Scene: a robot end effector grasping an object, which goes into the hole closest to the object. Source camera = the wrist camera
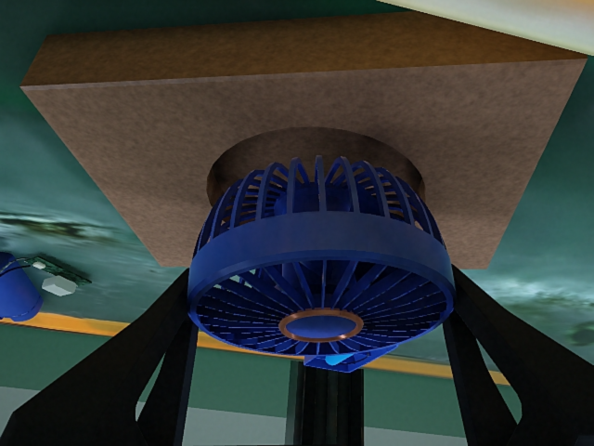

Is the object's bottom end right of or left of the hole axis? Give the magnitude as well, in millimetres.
right, 0.6 mm
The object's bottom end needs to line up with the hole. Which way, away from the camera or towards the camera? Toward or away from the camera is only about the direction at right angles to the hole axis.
away
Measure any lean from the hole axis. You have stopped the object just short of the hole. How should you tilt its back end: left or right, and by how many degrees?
Left, 4.6°
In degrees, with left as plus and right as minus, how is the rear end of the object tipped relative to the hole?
-4.6°
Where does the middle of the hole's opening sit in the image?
[314, 202]
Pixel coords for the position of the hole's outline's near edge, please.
[318, 126]
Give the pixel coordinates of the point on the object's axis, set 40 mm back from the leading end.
[320, 305]
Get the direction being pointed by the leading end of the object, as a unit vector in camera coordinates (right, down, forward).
[-0.01, -0.84, 0.54]
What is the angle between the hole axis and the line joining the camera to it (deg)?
55.6°
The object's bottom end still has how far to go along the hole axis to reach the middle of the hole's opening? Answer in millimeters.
4.4 mm
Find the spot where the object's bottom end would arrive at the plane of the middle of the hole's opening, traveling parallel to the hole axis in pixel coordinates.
[316, 195]
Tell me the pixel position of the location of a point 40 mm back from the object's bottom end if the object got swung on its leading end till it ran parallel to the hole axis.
[310, 305]
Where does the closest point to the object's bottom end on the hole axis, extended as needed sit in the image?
[314, 212]
